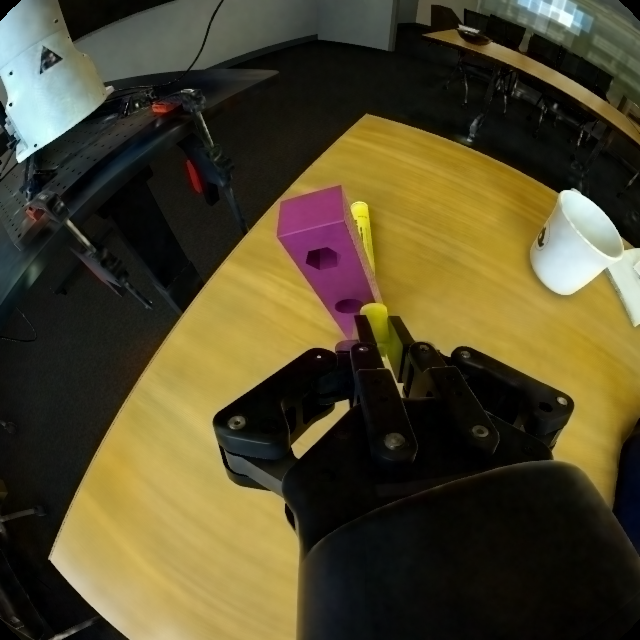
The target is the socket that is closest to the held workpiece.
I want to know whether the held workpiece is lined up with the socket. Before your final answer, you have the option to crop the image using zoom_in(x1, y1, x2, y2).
zoom_in(310, 240, 430, 360)
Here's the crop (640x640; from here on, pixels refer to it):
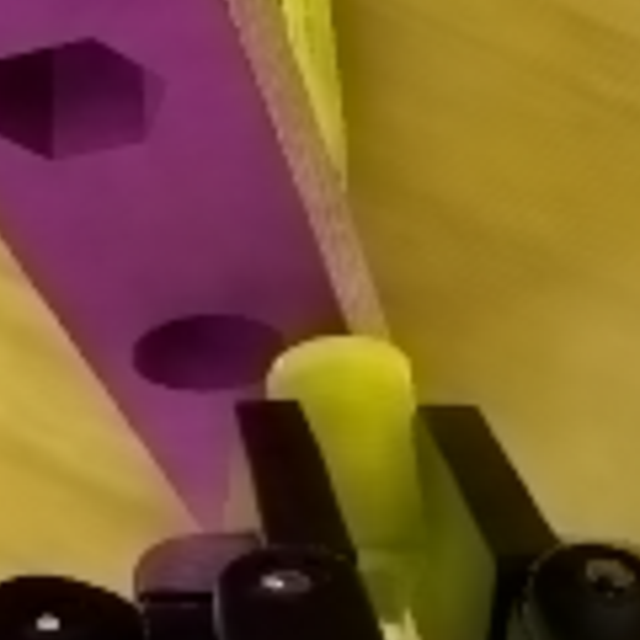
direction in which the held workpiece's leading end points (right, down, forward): [0.01, -0.87, 0.49]
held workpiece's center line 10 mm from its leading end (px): [345, 451]
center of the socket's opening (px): [209, 354]
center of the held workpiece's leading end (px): [338, 372]
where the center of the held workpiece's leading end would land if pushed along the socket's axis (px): [331, 305]
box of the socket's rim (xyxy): [129, 314, 289, 392]
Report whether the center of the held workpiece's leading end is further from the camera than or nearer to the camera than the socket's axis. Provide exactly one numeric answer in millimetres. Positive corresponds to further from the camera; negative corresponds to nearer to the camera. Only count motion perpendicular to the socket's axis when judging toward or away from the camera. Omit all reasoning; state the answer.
-9.5
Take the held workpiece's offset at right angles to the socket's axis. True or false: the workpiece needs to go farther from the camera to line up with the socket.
True
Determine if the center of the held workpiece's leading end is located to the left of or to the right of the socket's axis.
right
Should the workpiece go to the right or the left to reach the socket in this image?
The left
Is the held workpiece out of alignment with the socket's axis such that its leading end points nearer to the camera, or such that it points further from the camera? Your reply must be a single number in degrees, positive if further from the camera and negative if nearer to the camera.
3
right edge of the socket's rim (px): [289, 348]
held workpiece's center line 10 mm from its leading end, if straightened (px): [345, 453]
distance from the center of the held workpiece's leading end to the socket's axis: 17.5 mm
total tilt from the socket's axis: 3°
